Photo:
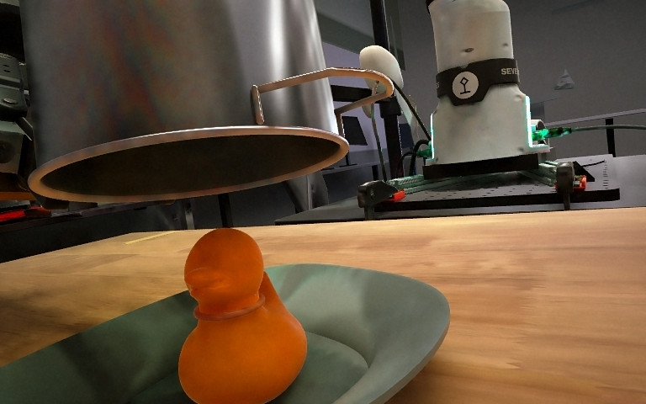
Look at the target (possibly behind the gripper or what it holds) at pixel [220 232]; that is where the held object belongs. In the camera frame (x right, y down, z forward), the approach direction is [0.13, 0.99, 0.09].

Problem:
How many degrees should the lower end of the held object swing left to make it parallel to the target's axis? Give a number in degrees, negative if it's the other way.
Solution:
-1
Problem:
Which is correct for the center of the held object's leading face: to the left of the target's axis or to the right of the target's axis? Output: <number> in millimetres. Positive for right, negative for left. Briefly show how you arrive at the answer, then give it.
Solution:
Lower end at [204, 176], target at [220, 232]
Gap along the axis ≈ 17.6 mm
Pushed straight on, it lands at [213, 229]
Its miss has a component of 6.7 px left
Scale that way ≈ 3.24 px/mm
Offset = 6.7 / 3.24 = 2.1 mm
Answer: -2.1
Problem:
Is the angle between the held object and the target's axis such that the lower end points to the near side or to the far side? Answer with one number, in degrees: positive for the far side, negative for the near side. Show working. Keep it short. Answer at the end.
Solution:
If it were straight, the held object would be seen about 90° from end-on
It's seen about 100° from end-on
Its rear end leans 100 - 90 = 10° to the far side, so its lower end points to the near side
Answer: -10
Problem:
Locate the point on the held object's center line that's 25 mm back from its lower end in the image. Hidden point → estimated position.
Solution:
[193, 102]
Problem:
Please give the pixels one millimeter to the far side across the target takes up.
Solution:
0.4
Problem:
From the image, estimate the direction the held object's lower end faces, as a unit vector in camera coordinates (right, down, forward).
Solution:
[0.17, 0.98, -0.08]
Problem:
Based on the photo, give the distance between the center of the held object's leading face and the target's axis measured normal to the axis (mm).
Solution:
11.8 mm
